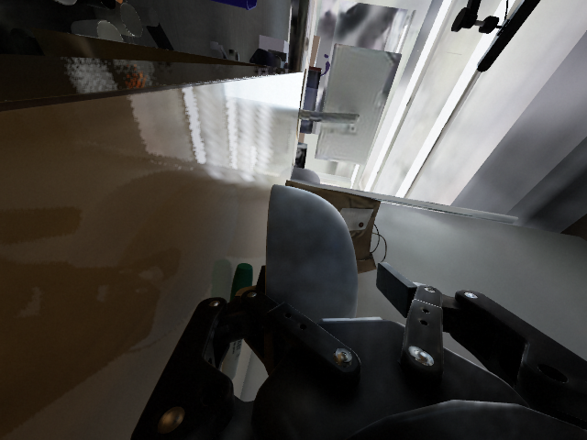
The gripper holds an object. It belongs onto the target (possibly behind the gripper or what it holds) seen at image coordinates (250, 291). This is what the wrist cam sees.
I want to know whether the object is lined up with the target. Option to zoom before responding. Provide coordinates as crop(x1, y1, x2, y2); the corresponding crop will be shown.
crop(130, 80, 450, 400)
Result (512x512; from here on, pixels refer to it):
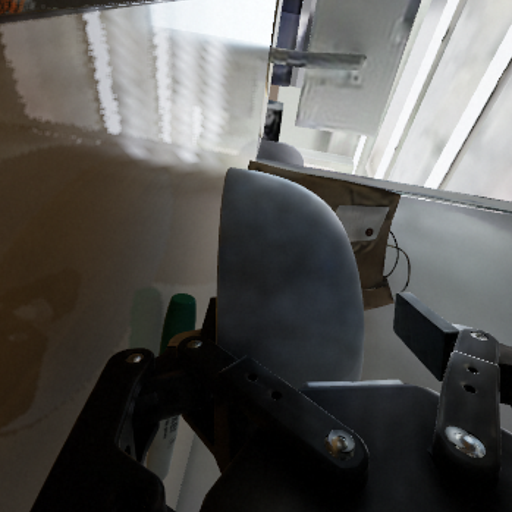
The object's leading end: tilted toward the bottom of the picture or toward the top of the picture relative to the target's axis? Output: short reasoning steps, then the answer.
Leading end at (231, 304)
50 mm back along its center line: (308, 303)
If it were straight, that would be at (307, 318)
The difference has a component of 14.8 px toward the top of the picture
At about 1.59 px/mm, that's 14.8 / 1.59 = 9.3 mm
Its rear end leans asin(9.3 / 50) = 11° that way, so its leading end points toward the bottom of the picture
=> down
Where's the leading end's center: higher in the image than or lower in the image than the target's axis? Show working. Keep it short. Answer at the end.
Leading end at (231, 304), target at (192, 338)
Gap along the axis ≈ 20.9 mm
Pushed straight on, it lands at (200, 299)
Its miss has a component of 40.0 px toward the top of the picture
Scale that way ≈ 1.65 px/mm
Offset = 40.0 / 1.65 = 24.2 mm
=> higher
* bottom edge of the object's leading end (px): (229, 469)
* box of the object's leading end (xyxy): [214, 167, 238, 483]
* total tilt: 11 degrees
